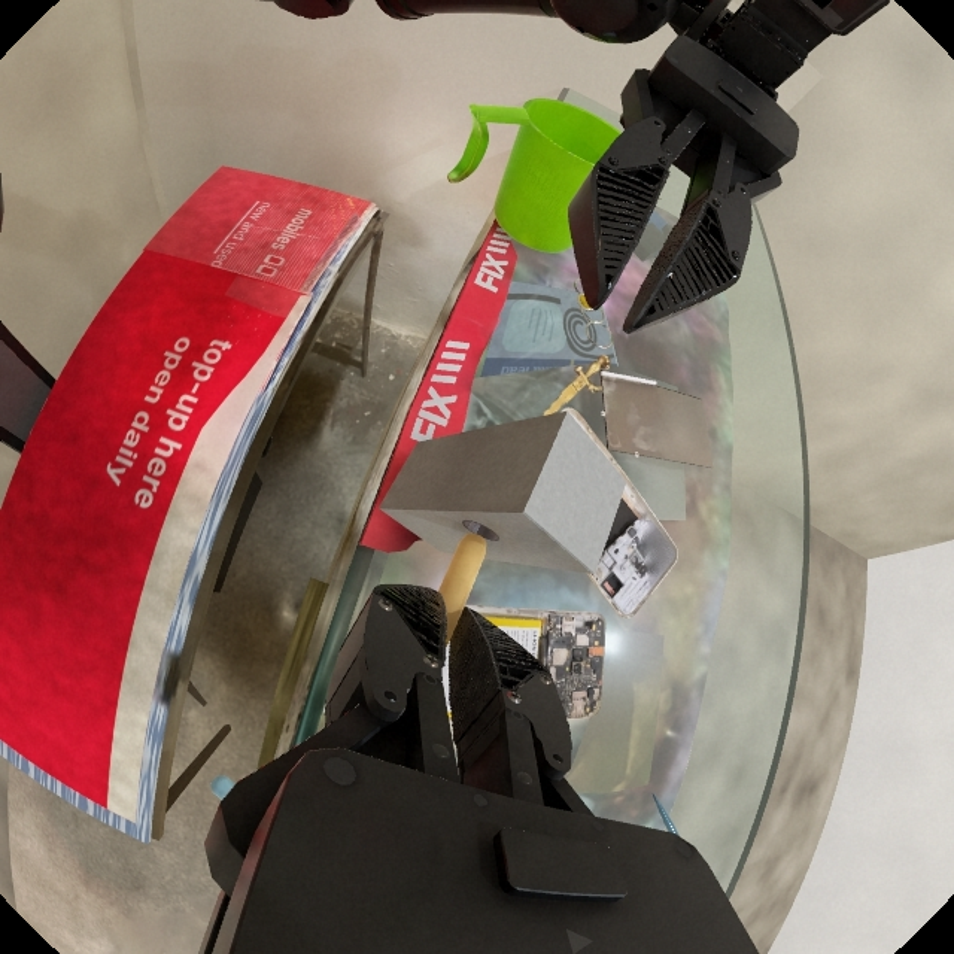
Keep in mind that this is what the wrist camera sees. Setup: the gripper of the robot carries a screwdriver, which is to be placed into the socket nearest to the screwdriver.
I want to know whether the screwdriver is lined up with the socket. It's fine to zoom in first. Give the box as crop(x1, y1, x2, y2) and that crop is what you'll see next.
crop(410, 480, 560, 630)
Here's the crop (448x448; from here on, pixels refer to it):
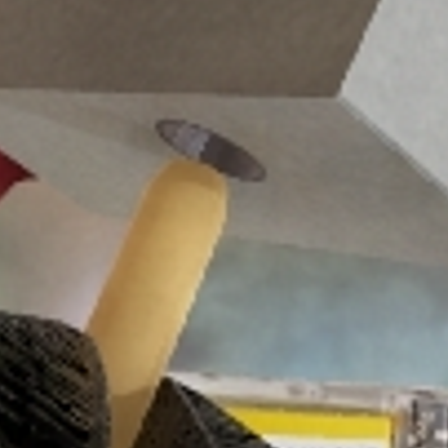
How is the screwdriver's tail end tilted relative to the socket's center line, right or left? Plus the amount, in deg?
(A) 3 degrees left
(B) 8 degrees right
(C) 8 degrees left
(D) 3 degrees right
D
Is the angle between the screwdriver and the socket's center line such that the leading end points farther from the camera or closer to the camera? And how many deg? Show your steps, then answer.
If it were straight, the screwdriver would be seen about 75° from end-on
It's seen about 63° from end-on
Its tail end leans 75 - 63 = 12° closer to the camera, so its leading end points farther from the camera
So: 12 degrees farther
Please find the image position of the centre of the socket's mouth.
(210, 151)
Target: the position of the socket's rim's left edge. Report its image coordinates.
(161, 127)
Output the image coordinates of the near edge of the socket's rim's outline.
(217, 136)
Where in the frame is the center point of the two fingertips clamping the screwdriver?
(106, 378)
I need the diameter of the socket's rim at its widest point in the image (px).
107
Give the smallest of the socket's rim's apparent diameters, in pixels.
31
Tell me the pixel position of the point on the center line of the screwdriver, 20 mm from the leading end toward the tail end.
(151, 286)
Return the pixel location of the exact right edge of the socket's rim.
(260, 174)
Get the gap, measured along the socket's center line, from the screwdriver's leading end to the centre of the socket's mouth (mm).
3.8
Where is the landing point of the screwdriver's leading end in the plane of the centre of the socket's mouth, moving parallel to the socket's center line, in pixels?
(207, 155)
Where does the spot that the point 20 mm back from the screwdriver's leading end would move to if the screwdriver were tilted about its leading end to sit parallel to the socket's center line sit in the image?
(140, 289)
